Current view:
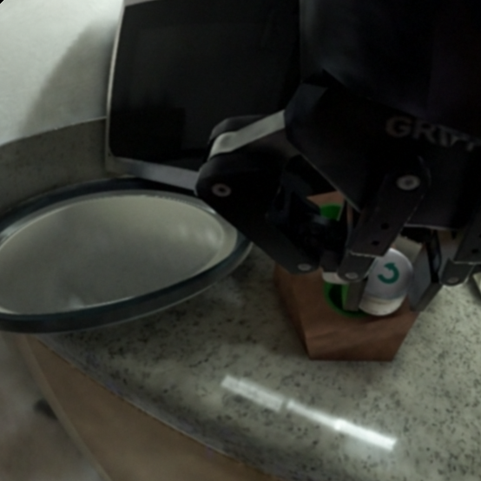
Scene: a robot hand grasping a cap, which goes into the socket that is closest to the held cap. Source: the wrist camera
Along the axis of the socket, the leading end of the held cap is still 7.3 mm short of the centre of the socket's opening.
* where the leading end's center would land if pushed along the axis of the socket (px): (375, 295)
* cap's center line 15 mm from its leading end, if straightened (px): (380, 275)

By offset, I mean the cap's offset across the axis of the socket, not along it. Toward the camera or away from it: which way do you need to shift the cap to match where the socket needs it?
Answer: Away

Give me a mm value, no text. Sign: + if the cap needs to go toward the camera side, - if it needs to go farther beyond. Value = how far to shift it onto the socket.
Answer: -1.6
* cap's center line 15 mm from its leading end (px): (382, 278)
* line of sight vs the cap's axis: 24°
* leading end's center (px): (377, 289)
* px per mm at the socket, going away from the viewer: 1.5

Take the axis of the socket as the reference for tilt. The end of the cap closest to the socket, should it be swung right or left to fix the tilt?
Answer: It should be swung right.
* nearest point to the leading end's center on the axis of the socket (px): (356, 282)
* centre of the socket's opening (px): (355, 288)
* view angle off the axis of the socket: 28°

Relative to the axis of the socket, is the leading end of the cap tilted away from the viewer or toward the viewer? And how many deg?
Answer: 5° away

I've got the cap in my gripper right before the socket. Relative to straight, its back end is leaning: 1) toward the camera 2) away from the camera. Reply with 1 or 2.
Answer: 1
